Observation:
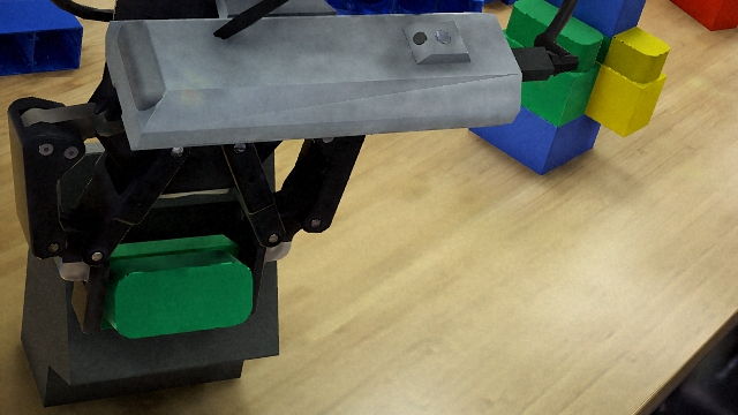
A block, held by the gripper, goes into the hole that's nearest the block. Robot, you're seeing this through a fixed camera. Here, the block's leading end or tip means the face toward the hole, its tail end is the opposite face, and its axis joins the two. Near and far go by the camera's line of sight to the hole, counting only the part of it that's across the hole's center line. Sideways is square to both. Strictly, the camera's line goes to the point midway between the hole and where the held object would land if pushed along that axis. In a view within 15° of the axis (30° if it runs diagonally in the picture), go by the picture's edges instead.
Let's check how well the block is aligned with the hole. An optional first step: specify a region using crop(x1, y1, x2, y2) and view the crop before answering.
crop(0, 85, 330, 415)
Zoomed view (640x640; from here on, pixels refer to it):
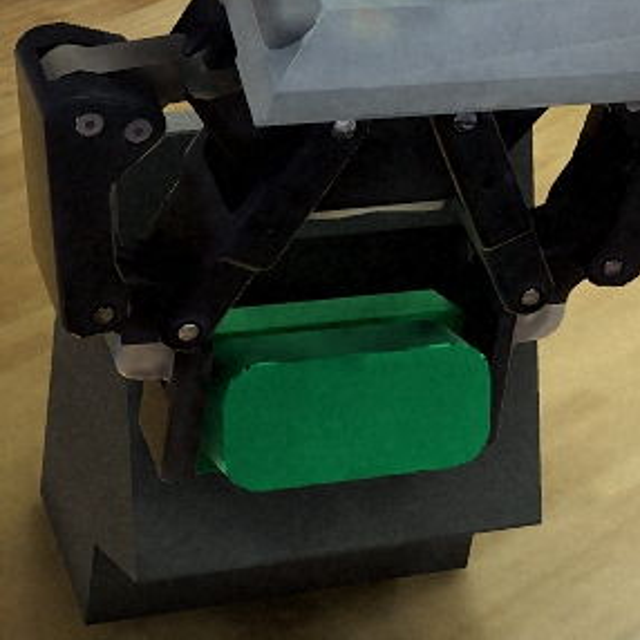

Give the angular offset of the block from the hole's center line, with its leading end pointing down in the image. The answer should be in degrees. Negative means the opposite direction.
-4

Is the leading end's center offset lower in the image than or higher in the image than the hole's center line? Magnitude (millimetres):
13.7 mm lower
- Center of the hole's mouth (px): (329, 313)
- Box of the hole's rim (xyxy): [179, 223, 470, 408]
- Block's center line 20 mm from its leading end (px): (330, 392)
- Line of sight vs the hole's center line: 22°
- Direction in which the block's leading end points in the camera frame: [-0.44, -0.22, 0.87]
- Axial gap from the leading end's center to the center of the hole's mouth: 4.1 mm
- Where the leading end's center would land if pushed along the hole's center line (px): (296, 365)
